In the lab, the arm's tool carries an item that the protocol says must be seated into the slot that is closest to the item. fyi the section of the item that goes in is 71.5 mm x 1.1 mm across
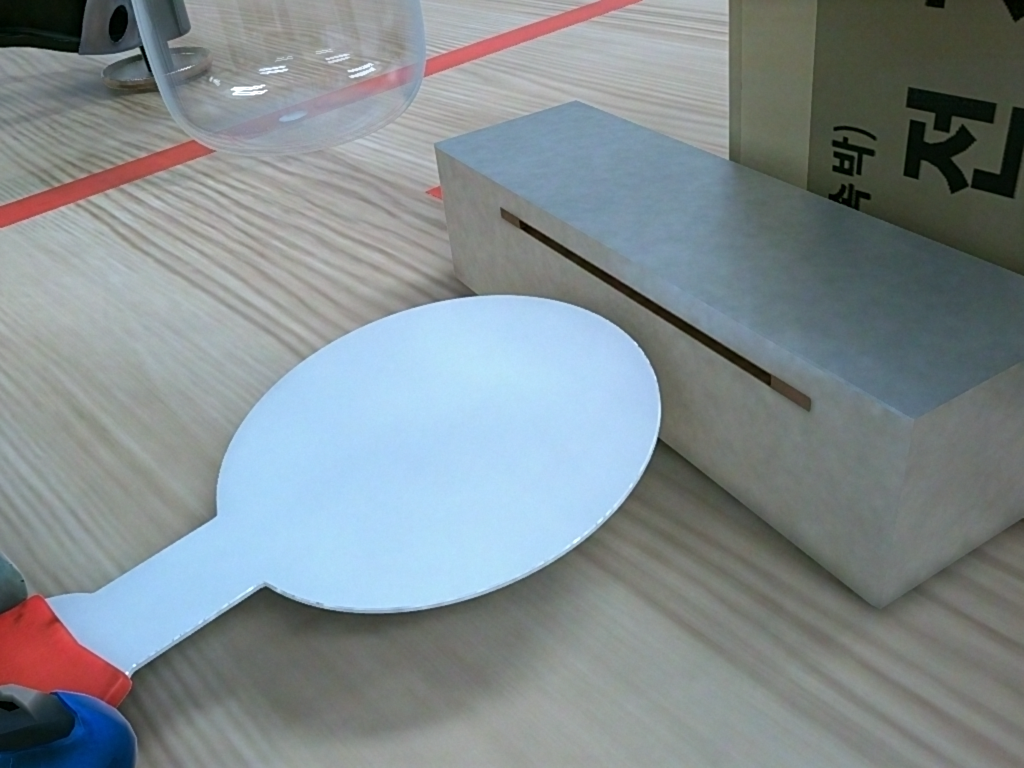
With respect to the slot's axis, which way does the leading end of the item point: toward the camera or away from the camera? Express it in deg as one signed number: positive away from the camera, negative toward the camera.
1

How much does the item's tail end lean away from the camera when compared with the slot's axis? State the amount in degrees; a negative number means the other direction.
-1

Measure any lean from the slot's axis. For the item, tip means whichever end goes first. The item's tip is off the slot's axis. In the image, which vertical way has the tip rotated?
Up

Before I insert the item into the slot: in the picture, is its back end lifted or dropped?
Dropped

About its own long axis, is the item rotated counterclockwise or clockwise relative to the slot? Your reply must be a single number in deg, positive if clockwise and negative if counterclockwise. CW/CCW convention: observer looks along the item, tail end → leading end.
0

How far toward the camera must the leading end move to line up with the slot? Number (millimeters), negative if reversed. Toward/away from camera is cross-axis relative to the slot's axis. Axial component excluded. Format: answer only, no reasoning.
-0.3
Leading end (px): x=602, y=319
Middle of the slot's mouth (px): x=624, y=289
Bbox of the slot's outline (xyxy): [519, 226, 771, 377]
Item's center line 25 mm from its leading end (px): x=488, y=391
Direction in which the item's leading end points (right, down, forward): [0.79, -0.50, 0.36]
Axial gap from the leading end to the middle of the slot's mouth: 6.4 mm
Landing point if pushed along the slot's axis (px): x=632, y=306
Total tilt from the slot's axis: 9°
